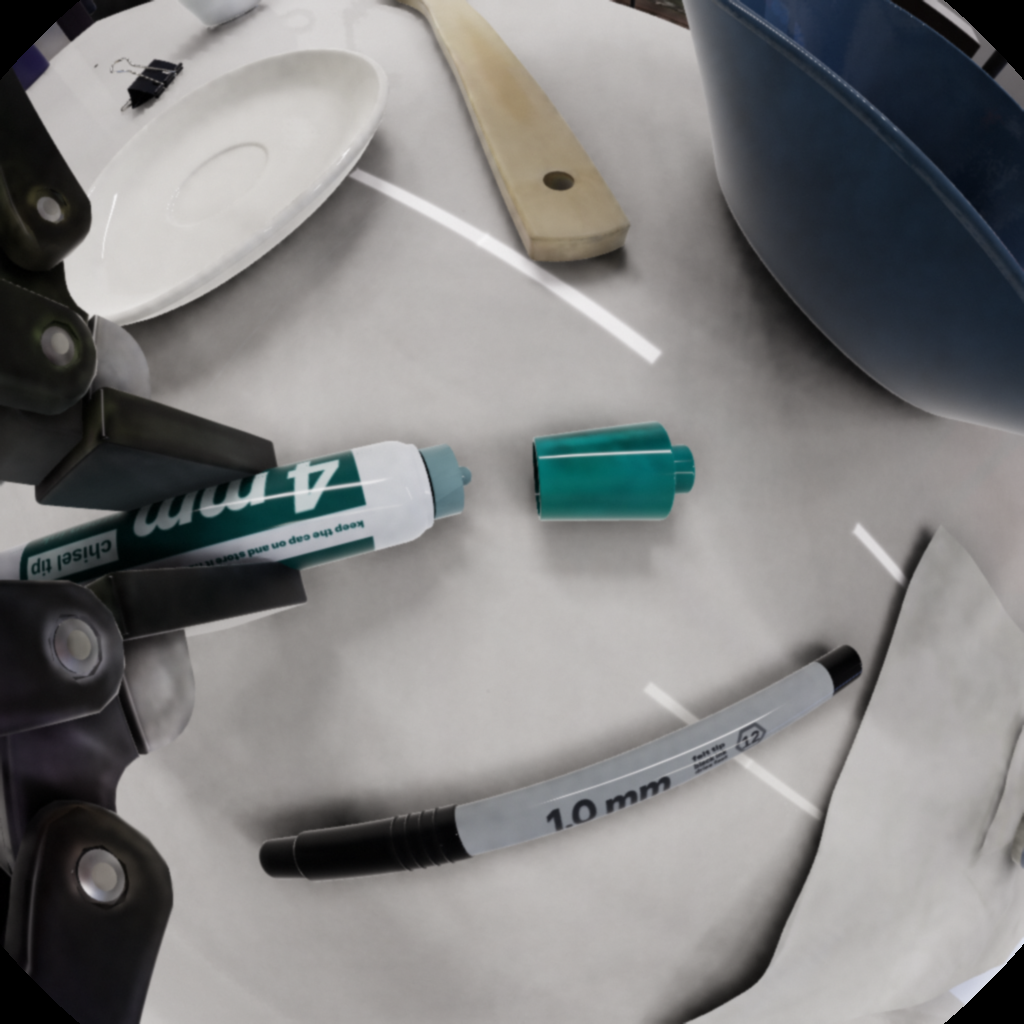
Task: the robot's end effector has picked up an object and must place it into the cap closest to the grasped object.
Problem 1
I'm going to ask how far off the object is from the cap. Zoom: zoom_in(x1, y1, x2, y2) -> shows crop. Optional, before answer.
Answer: zoom_in(180, 230, 630, 680)
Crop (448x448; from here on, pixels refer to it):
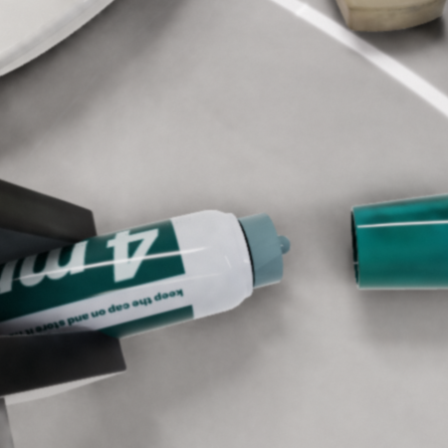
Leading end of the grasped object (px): (290, 242)
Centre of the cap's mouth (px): (354, 247)
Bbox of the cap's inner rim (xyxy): [351, 210, 358, 285]
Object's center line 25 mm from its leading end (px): (151, 276)
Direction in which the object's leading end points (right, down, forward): [0.90, -0.24, 0.37]
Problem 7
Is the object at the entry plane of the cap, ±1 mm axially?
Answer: No
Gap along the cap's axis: 0.0114 m
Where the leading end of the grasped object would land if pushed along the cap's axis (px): (353, 238)
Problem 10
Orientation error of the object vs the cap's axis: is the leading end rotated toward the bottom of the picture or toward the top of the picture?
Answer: Up
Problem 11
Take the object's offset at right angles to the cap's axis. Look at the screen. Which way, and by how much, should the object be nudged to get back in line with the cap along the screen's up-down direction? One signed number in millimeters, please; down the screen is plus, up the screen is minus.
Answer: +1.7 mm
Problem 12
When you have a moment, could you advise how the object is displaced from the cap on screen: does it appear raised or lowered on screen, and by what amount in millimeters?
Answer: Raised, 1.7 mm
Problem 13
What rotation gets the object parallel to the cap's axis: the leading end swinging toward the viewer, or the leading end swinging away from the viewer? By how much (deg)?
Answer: 23 degrees toward
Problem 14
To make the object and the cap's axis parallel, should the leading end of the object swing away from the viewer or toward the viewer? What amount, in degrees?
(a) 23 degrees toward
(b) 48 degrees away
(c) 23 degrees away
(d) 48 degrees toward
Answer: a
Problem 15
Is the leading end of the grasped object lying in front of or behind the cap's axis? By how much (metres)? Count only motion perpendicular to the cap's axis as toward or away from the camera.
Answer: Unclear from this view: somewhere between 0.0090 m in front and 0.0040 m behind. I'd look again from closer, or from another side.
